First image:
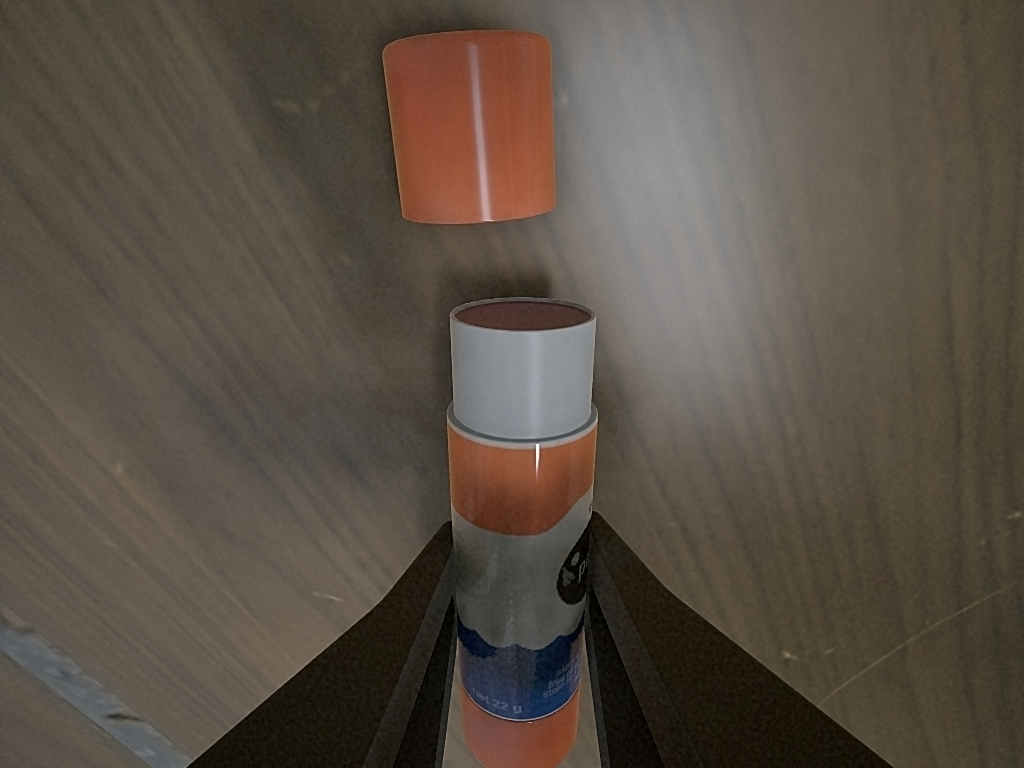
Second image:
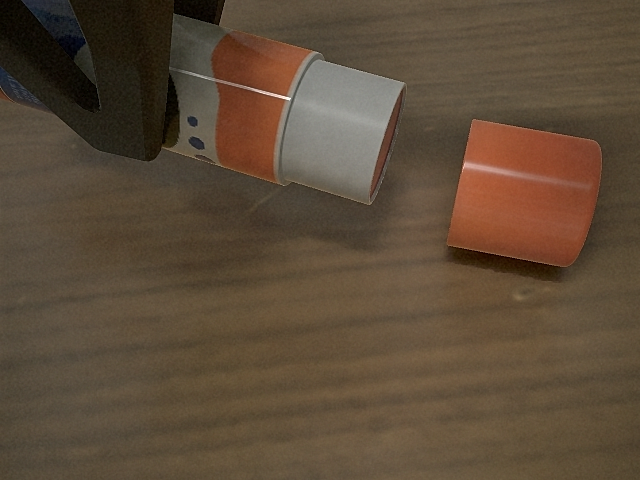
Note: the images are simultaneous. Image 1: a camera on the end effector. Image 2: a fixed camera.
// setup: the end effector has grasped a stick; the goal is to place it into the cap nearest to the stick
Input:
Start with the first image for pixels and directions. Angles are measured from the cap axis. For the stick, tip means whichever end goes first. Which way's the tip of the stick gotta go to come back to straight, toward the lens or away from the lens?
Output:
Toward
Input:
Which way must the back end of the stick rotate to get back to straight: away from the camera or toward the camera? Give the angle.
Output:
Away from the camera, 6°
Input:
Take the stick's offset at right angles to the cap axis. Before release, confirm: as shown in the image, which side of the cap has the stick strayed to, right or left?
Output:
Right
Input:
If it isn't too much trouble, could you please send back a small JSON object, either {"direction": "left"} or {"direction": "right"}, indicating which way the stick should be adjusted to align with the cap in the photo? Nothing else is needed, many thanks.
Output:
{"direction": "left"}
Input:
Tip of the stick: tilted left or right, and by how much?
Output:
Right by 3°
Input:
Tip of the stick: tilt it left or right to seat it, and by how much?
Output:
Left by 3°
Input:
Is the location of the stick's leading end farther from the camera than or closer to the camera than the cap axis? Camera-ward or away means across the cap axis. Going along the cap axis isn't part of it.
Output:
Closer
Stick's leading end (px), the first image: (522, 311)
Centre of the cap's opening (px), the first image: (479, 210)
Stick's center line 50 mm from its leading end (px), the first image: (520, 556)
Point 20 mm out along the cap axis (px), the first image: (487, 316)
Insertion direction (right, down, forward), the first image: [-0.05, -0.89, -0.45]
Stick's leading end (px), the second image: (388, 145)
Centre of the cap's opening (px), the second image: (459, 182)
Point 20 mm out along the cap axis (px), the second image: (368, 166)
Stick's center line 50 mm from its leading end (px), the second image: (156, 78)
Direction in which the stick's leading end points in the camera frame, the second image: [0.94, 0.30, -0.16]
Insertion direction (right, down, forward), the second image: [0.96, 0.20, -0.21]
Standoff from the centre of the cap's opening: 14.6 mm
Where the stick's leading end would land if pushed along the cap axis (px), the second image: (463, 158)
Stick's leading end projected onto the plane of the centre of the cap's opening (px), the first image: (518, 221)
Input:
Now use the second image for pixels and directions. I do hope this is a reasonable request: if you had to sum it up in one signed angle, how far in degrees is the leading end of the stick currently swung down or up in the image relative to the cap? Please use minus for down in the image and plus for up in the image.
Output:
-6°
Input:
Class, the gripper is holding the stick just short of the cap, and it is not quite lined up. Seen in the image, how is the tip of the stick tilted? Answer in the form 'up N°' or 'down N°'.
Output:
down 6°
